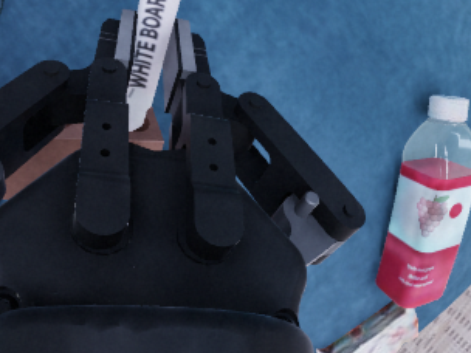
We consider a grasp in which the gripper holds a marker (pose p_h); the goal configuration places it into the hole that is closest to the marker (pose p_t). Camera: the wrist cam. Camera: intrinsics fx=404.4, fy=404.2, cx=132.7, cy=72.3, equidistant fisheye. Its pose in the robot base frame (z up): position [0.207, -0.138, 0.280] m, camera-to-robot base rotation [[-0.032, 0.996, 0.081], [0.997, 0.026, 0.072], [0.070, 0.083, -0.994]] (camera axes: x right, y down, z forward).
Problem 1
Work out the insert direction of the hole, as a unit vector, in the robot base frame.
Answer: [0.88, -0.13, -0.45]
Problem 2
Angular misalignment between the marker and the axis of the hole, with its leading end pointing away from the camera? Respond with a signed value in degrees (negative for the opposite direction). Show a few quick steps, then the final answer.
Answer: Leading end at (129, 127)
50 mm back along its center line: (147, 48)
If it were straight, that would be at (149, 41)
The difference has a component of 6.3 px closer to the camera
At about 1.0 px/mm, that's 6.3 / 1.0 = 6.3 mm
Its rear end leans asin(6.3 / 50) = 7° that way, so its leading end points farther from the camera
So: +7
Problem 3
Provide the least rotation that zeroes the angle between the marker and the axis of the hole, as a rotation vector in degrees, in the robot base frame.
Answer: [-1, -7, -1]
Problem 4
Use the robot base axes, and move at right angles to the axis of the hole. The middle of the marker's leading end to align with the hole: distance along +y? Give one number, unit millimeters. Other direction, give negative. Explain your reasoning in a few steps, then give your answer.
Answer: Move right ≈ 1.9 mm, along [0.20, 0.97, 0.11]
Move farther from the camera ≈ 7.3 mm, along [-0.42, 0.19, -0.89]
y: 1.9 × 0.97 + 7.3 × 0.19 = 3.2 mm
So: +3.2
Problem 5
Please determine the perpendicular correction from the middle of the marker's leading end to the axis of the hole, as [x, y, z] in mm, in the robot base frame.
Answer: [-2.7, 3.2, -6.3]
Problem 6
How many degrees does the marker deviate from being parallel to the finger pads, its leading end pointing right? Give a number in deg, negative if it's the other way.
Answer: 0
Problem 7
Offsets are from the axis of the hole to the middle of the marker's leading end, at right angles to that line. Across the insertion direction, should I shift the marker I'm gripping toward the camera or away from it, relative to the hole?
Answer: I should shift it away from the camera.
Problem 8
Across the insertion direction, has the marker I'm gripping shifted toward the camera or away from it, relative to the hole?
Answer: It has shifted toward the camera.
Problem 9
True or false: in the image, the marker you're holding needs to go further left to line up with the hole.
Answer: False
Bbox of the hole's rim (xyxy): [118, 111, 149, 132]
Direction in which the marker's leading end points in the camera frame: [-0.17, 0.77, 0.61]
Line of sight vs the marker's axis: 44°
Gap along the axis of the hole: 1.2 mm
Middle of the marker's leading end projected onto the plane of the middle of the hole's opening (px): (128, 129)
